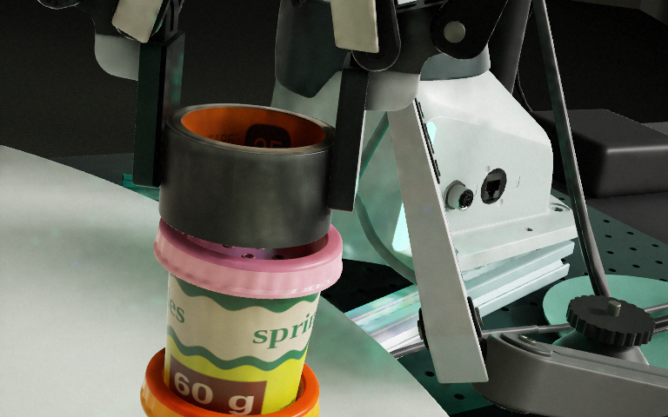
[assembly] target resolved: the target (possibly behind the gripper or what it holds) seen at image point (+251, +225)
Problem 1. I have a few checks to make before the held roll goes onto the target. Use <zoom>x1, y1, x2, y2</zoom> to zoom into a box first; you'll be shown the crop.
<zoom>100, 40, 460, 400</zoom>
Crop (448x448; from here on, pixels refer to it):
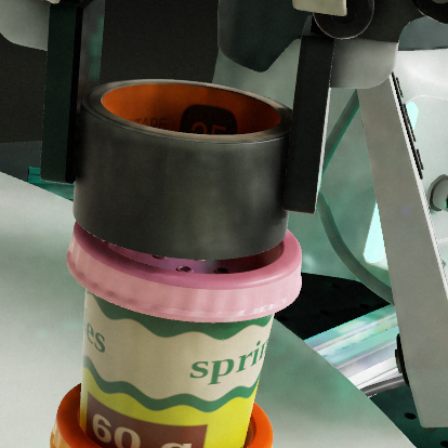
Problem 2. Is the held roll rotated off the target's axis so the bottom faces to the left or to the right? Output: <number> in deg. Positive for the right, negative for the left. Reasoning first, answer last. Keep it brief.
Bottom at (180, 220)
20 mm back along its center line: (188, 131)
If it were straight, that would be at (190, 132)
The difference has a component of 2.1 px to the left
At about 4.75 px/mm, that's 2.1 / 4.75 = 0.4 mm
Its rear end leans asin(0.4 / 20) = 1° that way, so its bottom points to the right
So: 1
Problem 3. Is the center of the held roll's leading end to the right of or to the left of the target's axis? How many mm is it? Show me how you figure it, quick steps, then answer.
Bottom at (180, 220), target at (188, 231)
Gap along the axis ≈ 2.7 mm
Pushed straight on, it lands at (178, 231)
Its miss has a component of 10.0 px to the left
Scale that way ≈ 4.62 px/mm
Offset = 10.0 / 4.62 = 2.2 mm
So: left, 2.2 mm
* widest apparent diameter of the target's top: 228 px
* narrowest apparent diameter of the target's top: 83 px
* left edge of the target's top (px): (74, 217)
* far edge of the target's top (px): (193, 192)
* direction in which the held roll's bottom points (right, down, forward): [-0.12, 0.93, 0.34]
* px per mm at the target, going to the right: 4.6
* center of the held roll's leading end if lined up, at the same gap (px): (190, 219)
